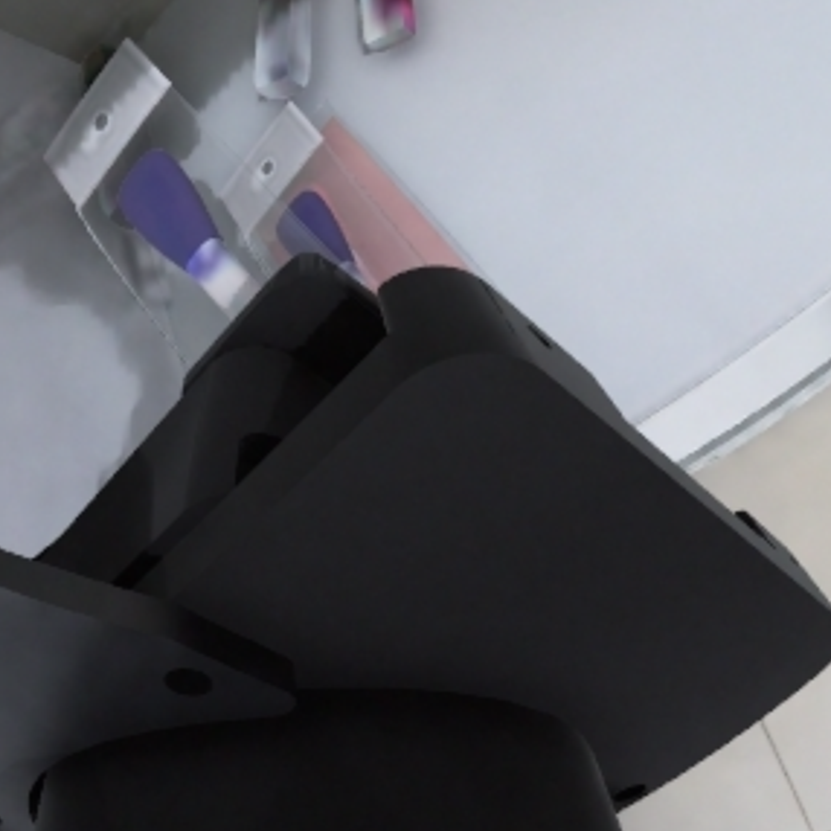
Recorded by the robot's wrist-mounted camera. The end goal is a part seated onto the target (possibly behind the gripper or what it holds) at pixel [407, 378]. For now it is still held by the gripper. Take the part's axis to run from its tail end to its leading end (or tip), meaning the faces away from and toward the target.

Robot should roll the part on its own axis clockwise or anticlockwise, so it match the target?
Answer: clockwise
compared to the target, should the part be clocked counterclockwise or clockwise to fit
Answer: clockwise
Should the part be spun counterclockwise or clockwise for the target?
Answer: Clockwise
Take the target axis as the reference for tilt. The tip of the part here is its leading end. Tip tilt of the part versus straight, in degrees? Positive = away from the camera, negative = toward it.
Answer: +15°
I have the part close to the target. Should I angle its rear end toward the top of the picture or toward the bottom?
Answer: Top
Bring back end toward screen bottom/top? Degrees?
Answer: Toward screen top, 6°
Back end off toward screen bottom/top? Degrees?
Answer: Toward screen bottom, 6°
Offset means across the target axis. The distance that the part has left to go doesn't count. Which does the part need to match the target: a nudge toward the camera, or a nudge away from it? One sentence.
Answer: It needs a nudge toward the camera.
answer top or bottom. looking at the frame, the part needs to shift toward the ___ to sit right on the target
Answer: bottom
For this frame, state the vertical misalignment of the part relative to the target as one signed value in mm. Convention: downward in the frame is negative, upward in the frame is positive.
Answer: +5.4 mm
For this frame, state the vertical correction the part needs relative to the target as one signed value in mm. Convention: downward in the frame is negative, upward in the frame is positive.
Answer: -5.4 mm
